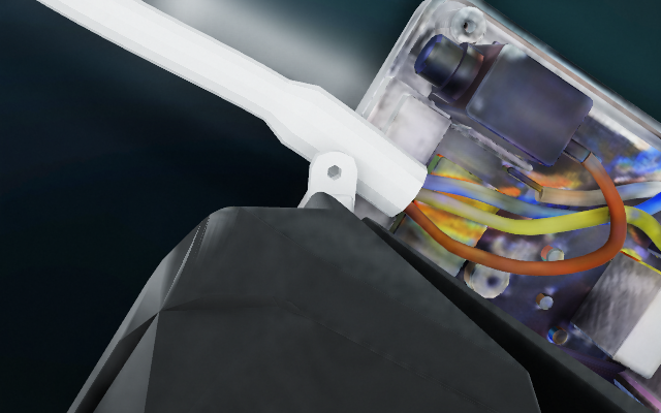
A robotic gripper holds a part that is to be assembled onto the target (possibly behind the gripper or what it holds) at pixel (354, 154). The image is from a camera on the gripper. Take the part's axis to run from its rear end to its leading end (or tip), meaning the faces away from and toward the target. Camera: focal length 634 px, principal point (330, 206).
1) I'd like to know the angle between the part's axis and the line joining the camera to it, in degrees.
15.2°

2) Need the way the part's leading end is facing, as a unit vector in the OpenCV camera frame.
[-0.15, -0.22, 0.97]

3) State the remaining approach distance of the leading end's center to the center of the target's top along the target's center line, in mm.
Unclear from nearly end-on: probably 0 to 5 mm. A look from the side would settle it.

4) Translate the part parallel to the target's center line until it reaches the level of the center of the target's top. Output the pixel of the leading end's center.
(327, 207)

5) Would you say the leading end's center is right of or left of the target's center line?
Left

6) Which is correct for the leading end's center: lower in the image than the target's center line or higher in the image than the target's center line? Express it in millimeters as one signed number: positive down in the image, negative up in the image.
9

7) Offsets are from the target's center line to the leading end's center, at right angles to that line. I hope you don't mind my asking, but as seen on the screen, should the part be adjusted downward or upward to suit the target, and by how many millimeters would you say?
Upward, 9 mm

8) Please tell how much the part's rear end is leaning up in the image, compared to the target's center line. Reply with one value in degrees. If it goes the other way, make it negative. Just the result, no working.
1.1
